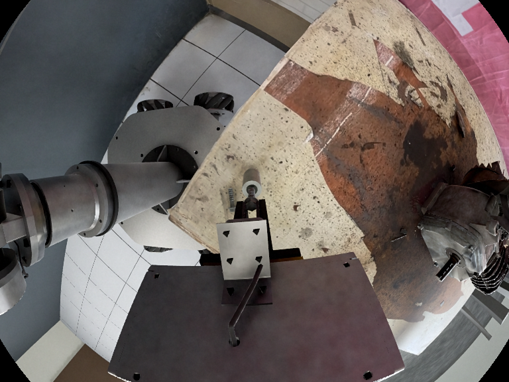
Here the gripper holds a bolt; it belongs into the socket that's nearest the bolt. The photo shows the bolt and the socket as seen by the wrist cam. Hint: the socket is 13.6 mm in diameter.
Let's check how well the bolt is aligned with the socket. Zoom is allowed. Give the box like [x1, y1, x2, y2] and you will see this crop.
[210, 140, 310, 240]
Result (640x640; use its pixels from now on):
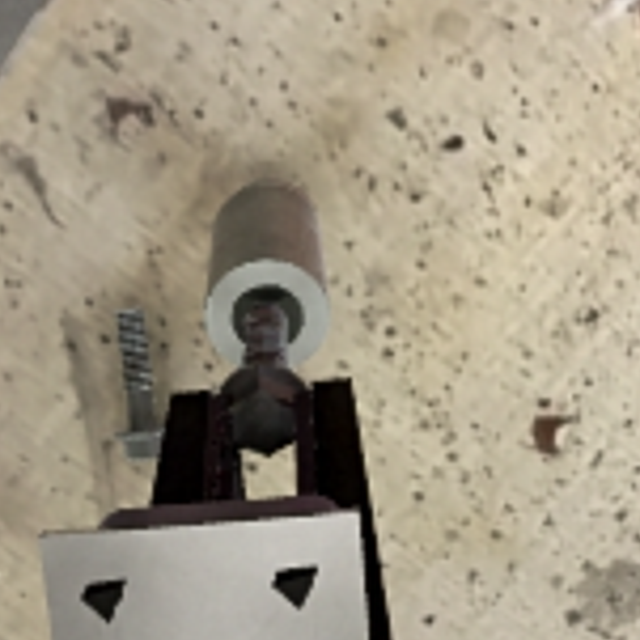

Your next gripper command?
It's lined up and straight, so slide it straight in.

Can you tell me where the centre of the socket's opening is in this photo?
(267, 318)

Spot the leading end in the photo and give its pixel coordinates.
(266, 322)

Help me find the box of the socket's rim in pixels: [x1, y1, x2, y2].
[230, 284, 304, 351]

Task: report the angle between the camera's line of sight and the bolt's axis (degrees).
26°

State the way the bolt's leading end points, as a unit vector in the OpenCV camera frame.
[0.00, -0.45, 0.90]

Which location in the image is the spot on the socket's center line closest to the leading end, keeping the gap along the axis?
(267, 323)

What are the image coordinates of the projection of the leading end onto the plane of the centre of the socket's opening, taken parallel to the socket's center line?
(266, 316)

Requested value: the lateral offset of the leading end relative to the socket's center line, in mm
0.4 mm

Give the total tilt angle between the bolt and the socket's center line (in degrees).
2°
